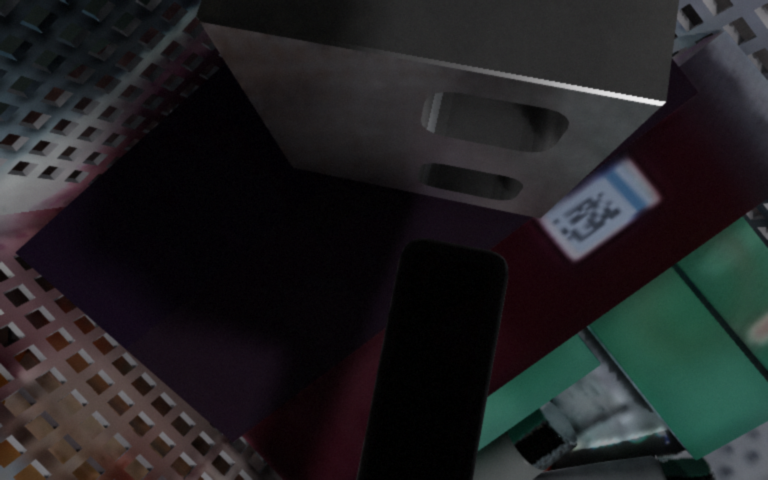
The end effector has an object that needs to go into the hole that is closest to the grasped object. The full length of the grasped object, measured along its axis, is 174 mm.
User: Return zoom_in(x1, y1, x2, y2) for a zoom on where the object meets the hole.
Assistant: zoom_in(250, 20, 710, 480)
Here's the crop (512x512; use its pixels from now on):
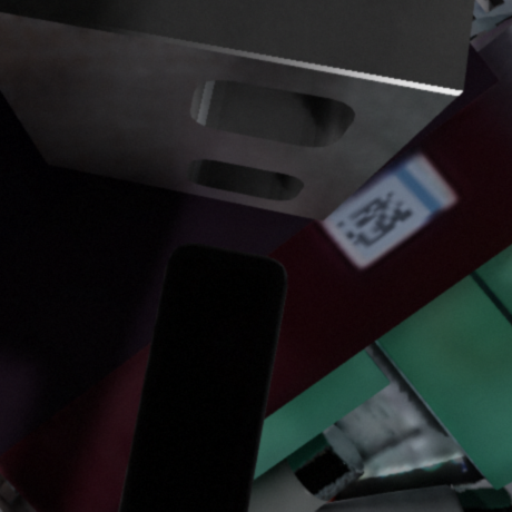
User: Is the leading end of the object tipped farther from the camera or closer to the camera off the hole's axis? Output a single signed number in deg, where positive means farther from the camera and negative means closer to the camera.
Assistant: 0
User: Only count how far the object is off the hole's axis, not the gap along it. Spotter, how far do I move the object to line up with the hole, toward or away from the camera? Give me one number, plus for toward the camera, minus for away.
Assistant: -4.6 mm
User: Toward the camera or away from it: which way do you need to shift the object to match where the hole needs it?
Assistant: Away
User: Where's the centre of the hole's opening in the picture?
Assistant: (242, 180)
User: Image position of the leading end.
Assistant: (228, 252)
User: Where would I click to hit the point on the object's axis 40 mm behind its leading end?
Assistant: (190, 458)
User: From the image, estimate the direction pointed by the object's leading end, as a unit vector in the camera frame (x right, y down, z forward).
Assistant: [0.21, -0.96, 0.19]
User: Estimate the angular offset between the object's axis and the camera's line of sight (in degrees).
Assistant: 78°
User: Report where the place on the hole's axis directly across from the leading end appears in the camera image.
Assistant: (226, 256)
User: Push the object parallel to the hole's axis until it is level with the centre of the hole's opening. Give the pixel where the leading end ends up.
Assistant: (244, 173)
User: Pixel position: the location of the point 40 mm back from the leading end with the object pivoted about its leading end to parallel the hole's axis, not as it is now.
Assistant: (186, 458)
